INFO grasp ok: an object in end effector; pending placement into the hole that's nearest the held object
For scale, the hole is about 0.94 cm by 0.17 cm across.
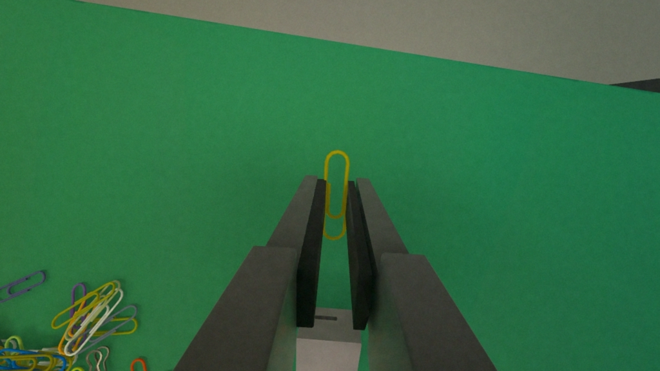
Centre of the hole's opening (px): [326, 317]
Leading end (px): [332, 240]
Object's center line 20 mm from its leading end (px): [336, 188]
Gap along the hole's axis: 37 mm
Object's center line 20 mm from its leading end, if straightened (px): [336, 188]
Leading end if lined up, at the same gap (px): [331, 243]
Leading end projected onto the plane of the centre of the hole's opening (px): [327, 313]
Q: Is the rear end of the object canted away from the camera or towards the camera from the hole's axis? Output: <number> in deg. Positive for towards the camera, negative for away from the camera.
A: -1
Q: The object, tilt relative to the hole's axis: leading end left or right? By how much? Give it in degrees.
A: 0°
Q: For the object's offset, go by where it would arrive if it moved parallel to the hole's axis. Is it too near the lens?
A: No
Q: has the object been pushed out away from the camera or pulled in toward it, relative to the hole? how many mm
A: pushed out away from the camera, 2 mm
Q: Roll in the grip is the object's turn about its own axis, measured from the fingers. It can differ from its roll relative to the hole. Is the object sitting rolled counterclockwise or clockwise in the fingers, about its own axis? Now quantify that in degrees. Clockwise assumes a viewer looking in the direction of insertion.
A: Counterclockwise, 2°
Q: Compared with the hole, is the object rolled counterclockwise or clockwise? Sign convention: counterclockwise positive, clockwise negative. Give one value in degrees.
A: 3
